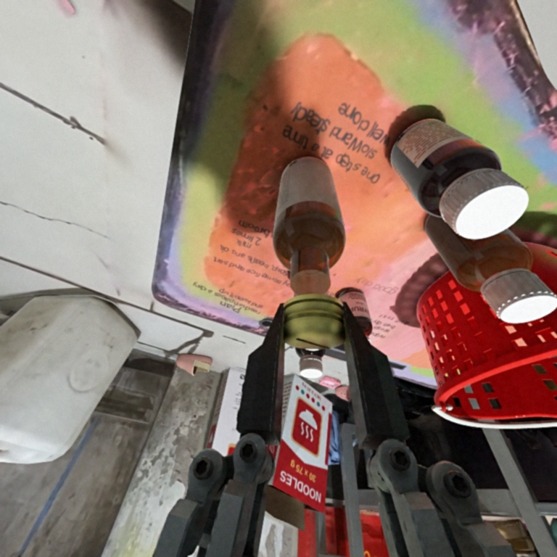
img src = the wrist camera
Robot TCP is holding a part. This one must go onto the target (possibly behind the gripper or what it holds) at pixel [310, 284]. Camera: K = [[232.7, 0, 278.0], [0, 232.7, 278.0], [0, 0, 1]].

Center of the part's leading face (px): (312, 306)
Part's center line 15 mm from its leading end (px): (313, 335)
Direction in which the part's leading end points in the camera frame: [0.04, -0.86, 0.51]
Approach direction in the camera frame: [0.07, -0.71, 0.70]
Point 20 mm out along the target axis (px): (311, 314)

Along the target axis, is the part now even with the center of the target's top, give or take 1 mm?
No
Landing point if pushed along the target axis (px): (311, 286)
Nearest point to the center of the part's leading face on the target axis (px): (311, 304)
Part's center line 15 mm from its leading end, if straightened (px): (313, 331)

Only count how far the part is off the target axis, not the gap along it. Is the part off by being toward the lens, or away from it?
Away from the lens, 1.5 mm.

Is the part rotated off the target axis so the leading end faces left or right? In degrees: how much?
Right, 0.5°

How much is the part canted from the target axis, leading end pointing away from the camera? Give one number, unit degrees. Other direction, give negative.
-14.1

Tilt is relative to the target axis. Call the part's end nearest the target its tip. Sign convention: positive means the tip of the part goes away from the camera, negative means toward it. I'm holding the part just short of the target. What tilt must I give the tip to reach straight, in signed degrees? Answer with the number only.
14.1
